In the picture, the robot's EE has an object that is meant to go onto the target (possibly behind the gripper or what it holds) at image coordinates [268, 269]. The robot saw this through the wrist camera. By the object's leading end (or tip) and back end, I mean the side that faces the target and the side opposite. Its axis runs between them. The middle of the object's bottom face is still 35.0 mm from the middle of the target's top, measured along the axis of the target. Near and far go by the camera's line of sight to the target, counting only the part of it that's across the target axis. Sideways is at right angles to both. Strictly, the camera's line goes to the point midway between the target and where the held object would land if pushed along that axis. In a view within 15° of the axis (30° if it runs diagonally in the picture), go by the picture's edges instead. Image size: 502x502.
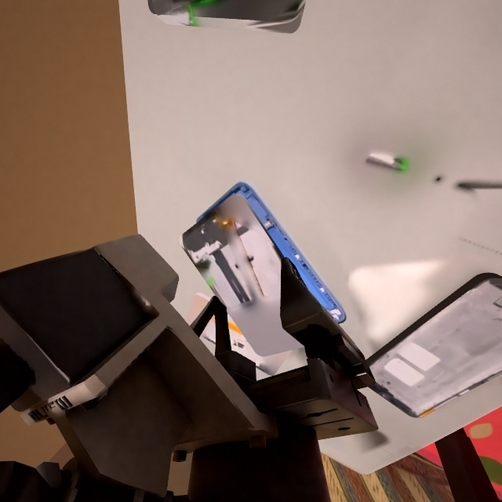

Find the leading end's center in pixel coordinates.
(254, 284)
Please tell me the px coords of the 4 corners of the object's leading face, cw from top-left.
(176, 238), (240, 190), (333, 331), (263, 356)
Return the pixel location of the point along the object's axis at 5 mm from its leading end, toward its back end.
(252, 287)
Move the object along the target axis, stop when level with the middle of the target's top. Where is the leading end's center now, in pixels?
(265, 266)
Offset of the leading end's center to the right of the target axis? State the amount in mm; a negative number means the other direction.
-4.1
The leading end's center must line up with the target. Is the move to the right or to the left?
right
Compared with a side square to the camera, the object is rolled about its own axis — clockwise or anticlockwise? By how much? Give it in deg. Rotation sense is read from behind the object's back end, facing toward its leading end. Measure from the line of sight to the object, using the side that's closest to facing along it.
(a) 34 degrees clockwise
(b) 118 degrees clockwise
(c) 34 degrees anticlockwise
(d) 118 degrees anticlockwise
a
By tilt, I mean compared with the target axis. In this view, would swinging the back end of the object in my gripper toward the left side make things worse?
No
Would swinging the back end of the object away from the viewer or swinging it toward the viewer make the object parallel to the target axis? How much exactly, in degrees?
away, 10 degrees
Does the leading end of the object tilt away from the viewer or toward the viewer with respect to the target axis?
away
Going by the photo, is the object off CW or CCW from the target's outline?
It's off 4° CW.
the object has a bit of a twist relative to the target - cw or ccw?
cw
